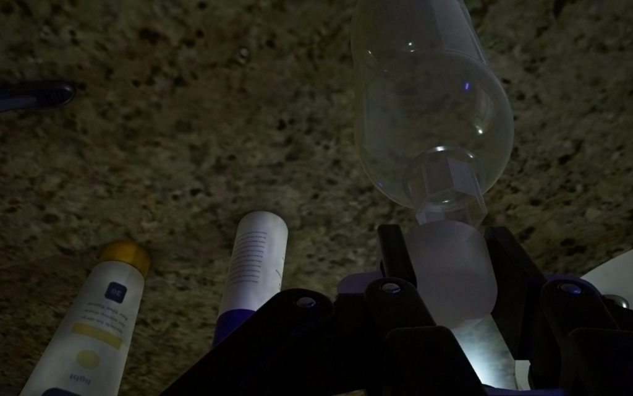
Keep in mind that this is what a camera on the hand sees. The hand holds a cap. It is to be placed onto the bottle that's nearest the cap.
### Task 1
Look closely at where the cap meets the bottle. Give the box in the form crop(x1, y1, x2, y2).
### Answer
crop(340, 180, 510, 350)
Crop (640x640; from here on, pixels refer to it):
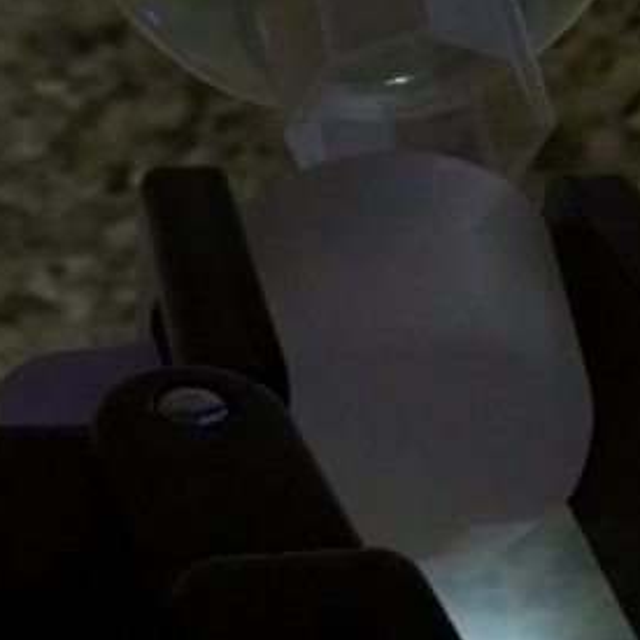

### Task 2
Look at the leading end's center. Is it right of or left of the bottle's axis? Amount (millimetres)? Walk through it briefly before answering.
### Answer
Leading end at [376, 280], bottle at [419, 130]
Gap along the axis ≈ 15.0 mm
Pushed straight on, it lands at [352, 155]
Its miss has a component of 71.8 px left
Scale that way ≈ 12.0 px/mm
Offset = 71.8 / 12.0 = 6.0 mm
Answer: 6.0 mm left

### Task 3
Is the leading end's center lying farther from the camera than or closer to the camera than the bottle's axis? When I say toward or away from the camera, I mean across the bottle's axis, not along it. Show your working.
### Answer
Leading end at [376, 280], bottle at [419, 130]
Gap along the axis ≈ 15.0 mm
Pushed straight on, it lands at [352, 155]
Its miss has a component of 11.7 px farther from the camera
Scale that way ≈ 8.71 px/mm
Offset = 11.7 / 8.71 = 1.3 mm
Answer: farther

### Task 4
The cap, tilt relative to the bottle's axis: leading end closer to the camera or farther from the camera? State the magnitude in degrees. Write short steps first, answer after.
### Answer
If it were straight, the cap would be seen about 46° from end-on
It's seen about 45° from end-on
Its tail end leans 46 - 45 = 1° closer to the camera, so its leading end points farther from the camera
Answer: 1 degree farther
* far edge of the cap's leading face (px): [404, 396]
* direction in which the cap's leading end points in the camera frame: [0.04, -0.62, 0.78]
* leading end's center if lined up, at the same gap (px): [449, 254]
